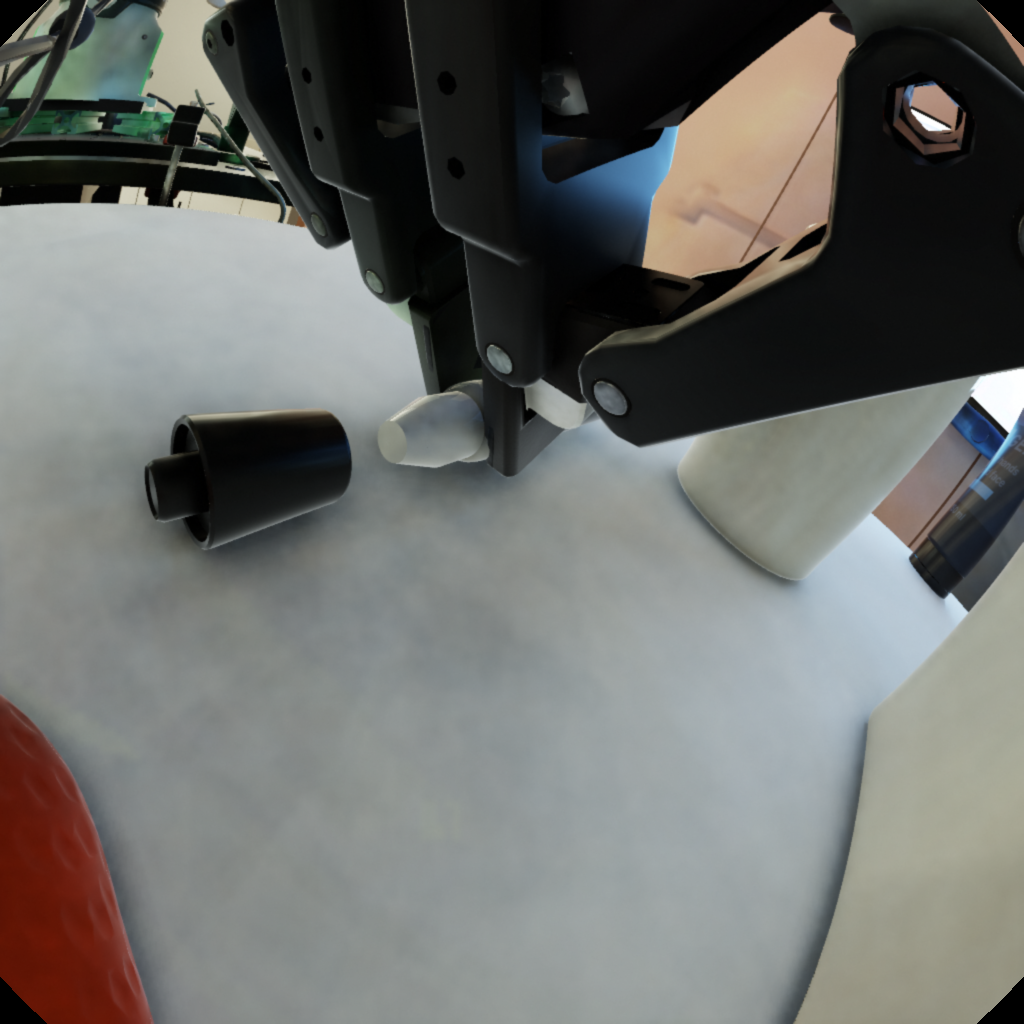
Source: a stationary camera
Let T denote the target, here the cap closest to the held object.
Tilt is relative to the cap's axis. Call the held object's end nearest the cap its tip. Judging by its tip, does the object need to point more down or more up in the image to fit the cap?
up
